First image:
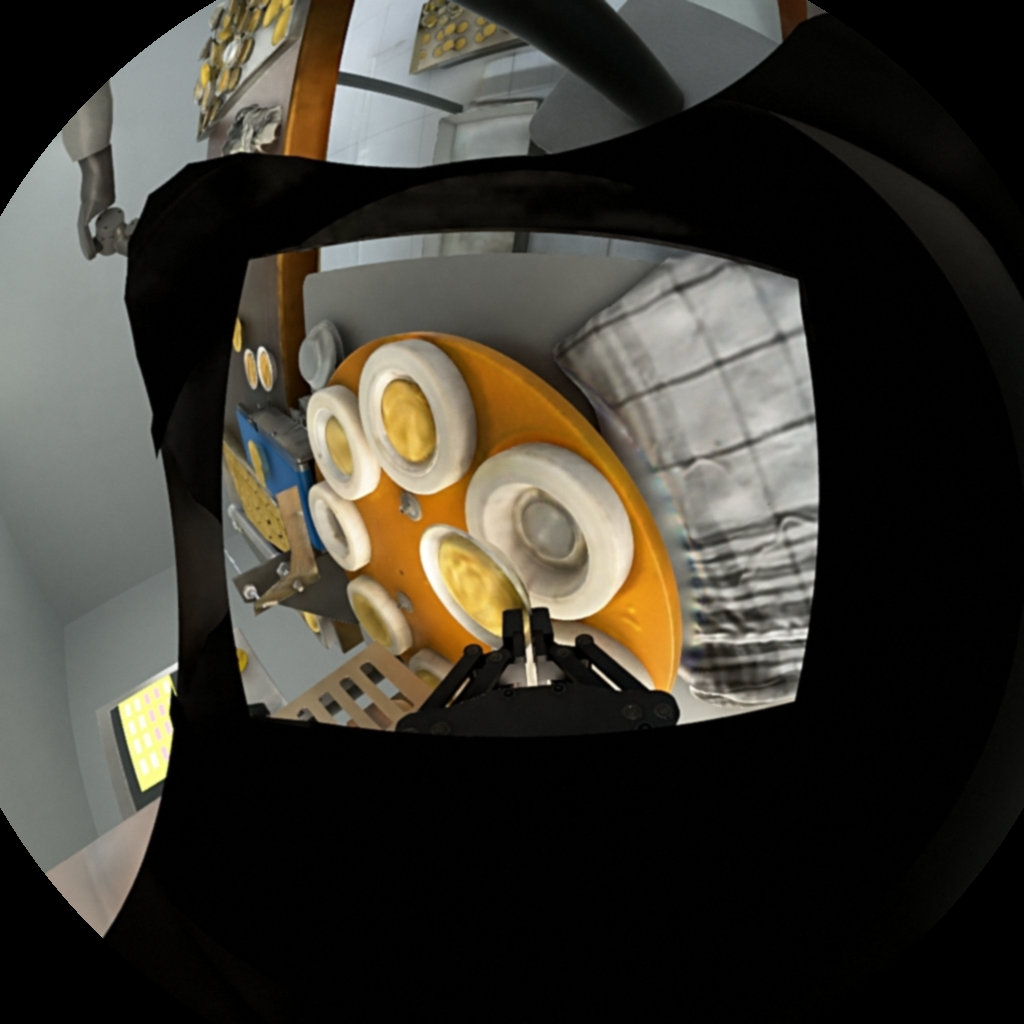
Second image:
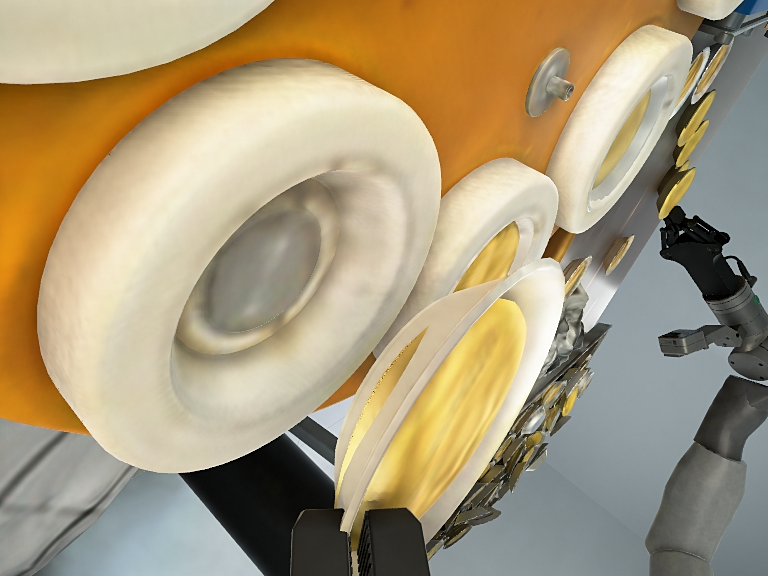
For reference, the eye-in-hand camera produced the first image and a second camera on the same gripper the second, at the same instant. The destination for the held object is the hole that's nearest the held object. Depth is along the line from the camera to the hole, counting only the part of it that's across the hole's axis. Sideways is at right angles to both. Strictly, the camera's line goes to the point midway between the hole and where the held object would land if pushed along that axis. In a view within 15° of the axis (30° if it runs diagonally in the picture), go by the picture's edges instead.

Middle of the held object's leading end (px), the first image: (492, 576)
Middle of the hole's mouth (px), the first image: (533, 544)
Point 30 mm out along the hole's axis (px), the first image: (497, 570)
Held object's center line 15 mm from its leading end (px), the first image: (471, 594)
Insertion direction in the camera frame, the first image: [0.63, -0.39, 0.67]
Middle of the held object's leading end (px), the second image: (410, 390)
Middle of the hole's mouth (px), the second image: (304, 303)
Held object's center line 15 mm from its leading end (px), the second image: (469, 431)
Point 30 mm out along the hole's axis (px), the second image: (395, 379)
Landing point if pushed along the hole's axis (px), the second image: (303, 301)
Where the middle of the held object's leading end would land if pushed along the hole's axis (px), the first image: (533, 545)

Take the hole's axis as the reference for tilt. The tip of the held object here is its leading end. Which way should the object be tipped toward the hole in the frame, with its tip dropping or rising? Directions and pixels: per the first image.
dropping

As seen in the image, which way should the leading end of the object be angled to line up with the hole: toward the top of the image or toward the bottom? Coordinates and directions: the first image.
bottom

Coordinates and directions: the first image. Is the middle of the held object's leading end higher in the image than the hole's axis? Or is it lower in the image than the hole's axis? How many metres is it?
Lower, 0.0009 m

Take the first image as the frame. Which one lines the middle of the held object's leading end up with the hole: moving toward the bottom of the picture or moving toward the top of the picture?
Up

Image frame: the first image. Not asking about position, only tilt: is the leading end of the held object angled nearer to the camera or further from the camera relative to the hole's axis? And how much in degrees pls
Nearer, 5 deg

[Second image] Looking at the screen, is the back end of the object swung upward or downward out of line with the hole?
upward

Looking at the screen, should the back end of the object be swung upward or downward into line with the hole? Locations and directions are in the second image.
downward
